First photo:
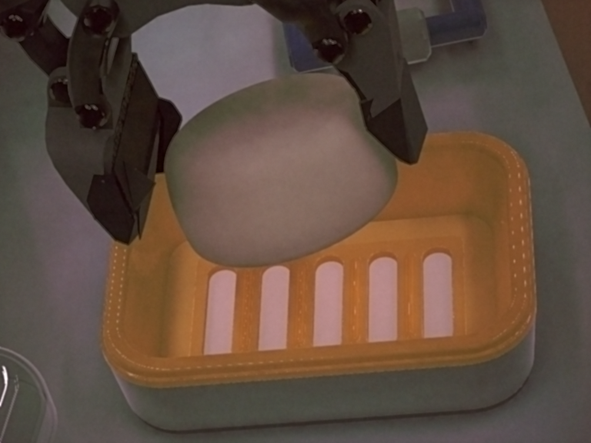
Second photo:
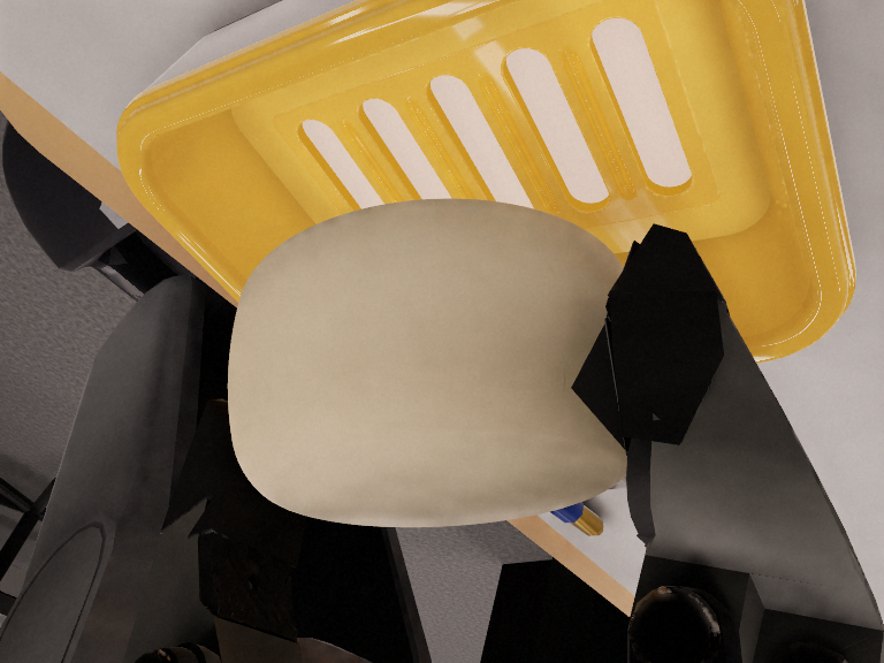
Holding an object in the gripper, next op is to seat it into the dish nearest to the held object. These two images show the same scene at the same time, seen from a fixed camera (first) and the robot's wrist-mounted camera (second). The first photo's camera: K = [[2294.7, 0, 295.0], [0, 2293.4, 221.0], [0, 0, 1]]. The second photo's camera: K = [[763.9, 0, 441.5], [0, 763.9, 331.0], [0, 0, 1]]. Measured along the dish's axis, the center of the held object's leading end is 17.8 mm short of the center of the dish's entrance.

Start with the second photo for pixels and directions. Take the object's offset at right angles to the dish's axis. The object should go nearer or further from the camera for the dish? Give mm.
Further, 4.5 mm.

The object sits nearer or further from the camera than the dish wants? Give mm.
Nearer, 4.5 mm.

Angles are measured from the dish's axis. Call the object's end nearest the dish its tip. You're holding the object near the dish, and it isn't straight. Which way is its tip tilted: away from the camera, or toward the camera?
toward

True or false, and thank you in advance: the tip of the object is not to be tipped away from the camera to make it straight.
False

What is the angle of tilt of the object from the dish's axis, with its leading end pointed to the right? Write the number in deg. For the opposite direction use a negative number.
-20
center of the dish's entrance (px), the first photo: [315, 245]
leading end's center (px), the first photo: [296, 213]
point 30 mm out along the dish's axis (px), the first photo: [301, 176]
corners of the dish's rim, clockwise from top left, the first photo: [135, 168], [505, 135], [515, 330], [114, 361]
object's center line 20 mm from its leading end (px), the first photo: [275, 156]
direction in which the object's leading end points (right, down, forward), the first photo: [0.31, 0.85, 0.43]
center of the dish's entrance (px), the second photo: [453, 245]
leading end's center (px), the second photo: [435, 302]
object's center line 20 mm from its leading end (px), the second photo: [441, 410]
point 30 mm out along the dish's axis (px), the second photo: [408, 371]
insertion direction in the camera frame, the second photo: [0.26, -0.78, 0.57]
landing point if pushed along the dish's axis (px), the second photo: [460, 231]
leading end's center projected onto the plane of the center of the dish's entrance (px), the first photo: [304, 253]

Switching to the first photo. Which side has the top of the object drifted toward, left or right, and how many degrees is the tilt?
Left, 7°

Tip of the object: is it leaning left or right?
Right.

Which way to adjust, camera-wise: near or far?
Far.

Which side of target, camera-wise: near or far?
Near.
